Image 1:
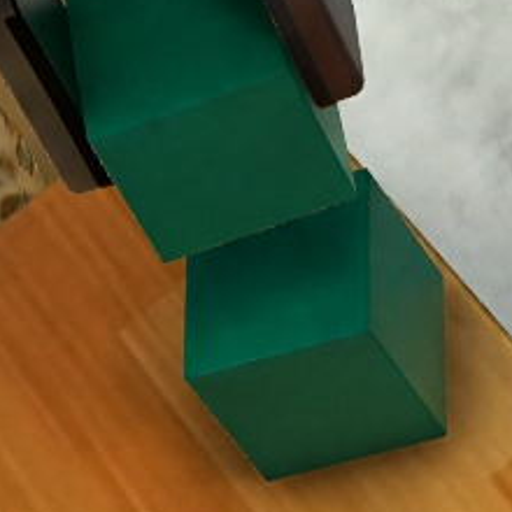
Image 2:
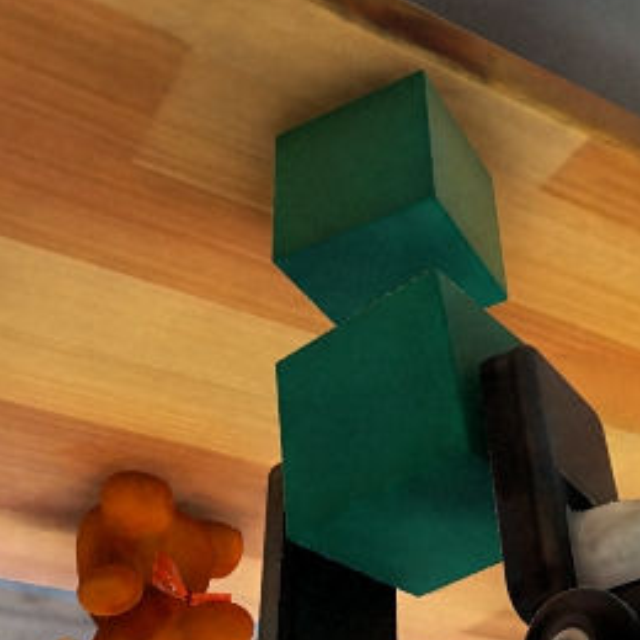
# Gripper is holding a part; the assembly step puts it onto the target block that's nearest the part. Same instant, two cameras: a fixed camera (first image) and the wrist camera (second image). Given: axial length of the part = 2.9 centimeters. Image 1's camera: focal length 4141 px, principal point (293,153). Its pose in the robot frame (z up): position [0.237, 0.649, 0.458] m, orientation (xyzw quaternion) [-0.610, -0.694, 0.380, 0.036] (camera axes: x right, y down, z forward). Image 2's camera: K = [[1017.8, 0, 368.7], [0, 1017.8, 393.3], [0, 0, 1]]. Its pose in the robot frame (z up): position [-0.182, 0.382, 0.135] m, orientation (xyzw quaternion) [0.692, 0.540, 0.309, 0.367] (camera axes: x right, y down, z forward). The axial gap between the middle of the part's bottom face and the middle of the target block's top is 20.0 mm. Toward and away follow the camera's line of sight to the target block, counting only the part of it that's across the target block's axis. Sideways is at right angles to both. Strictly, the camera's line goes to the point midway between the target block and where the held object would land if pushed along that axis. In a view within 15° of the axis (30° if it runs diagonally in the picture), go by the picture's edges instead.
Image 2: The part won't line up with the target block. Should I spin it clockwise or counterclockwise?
Spin it 9.4° clockwise.
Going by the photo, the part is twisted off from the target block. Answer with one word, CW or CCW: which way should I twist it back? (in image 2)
CW
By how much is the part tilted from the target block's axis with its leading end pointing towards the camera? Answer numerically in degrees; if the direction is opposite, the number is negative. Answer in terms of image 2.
-2.5
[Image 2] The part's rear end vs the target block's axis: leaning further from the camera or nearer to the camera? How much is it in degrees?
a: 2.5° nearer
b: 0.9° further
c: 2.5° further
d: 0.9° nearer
a
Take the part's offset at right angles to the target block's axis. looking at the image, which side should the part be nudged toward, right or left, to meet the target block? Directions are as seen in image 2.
left
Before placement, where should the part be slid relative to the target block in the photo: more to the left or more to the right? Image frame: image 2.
It should be slid more to the left.
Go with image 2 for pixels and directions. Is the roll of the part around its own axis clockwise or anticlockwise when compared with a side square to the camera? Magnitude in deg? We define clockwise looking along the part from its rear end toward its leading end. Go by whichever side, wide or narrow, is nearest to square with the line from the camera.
30.9° anticlockwise
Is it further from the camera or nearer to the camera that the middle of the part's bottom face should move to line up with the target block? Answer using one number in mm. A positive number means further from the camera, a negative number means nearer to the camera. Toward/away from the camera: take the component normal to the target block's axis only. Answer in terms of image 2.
7
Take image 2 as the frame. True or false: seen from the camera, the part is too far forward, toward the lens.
True
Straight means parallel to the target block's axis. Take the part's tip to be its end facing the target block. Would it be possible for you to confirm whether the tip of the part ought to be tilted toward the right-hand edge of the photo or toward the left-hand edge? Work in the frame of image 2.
It ought to be tilted toward the right-hand edge.
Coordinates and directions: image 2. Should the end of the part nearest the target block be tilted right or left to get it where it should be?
right
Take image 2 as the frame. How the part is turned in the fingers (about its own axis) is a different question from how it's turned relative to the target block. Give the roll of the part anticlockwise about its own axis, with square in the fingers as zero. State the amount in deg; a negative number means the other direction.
0.6
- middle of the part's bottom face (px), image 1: (245,155)
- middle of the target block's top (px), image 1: (274,271)
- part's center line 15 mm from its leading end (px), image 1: (208,90)
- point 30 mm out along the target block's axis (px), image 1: (184,151)
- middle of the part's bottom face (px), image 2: (411,359)
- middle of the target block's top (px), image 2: (393,282)
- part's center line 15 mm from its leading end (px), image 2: (425,444)
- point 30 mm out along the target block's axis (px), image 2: (402,440)
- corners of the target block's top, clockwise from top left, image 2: (268,262), (434,195), (511,301), (360,353)
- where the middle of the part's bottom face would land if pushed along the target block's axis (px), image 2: (404,256)
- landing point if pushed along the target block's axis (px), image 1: (304,235)
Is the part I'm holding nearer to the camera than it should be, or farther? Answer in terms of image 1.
It's farther than it should be.
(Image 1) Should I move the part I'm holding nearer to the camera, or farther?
I should move it nearer.
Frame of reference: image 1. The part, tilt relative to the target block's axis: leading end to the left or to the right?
left
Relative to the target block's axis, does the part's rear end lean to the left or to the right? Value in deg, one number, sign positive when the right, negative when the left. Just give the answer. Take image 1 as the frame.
4.7
